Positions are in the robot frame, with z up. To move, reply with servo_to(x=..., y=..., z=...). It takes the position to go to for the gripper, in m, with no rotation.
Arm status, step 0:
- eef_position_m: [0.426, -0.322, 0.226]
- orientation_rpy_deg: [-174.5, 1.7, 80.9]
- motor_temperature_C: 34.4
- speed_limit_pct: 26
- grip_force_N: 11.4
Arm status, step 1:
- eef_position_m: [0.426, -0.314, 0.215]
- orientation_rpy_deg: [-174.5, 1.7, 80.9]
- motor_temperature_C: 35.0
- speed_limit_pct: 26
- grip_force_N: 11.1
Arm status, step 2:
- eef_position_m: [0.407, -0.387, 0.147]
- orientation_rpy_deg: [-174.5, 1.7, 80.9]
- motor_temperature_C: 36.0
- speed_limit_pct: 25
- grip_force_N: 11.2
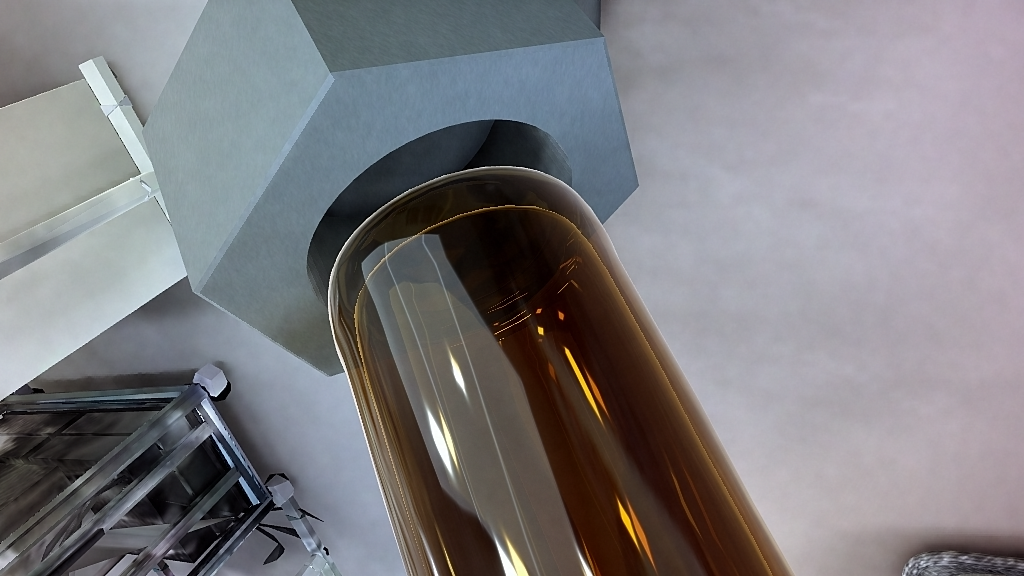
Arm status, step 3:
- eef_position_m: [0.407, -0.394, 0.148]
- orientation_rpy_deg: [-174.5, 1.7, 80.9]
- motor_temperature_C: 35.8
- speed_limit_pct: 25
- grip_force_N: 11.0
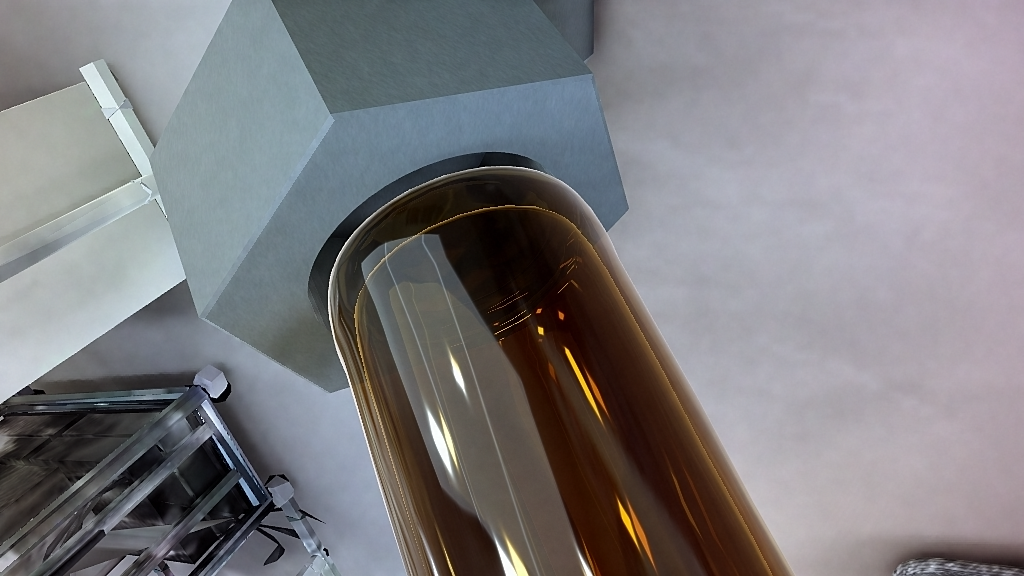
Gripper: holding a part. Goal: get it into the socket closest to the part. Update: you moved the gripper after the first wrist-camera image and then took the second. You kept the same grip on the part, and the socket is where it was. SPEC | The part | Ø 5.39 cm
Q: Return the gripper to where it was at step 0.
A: servo_to(x=0.426, y=-0.322, z=0.226)
